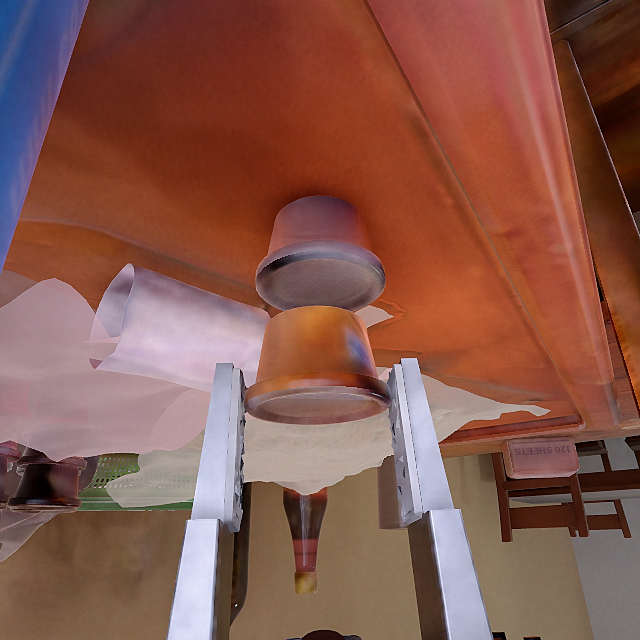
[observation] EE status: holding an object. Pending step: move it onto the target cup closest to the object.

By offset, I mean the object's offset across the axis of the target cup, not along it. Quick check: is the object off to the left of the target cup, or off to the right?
It's off to the left.
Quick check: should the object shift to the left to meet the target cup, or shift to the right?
It should shift to the right.
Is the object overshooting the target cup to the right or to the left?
left
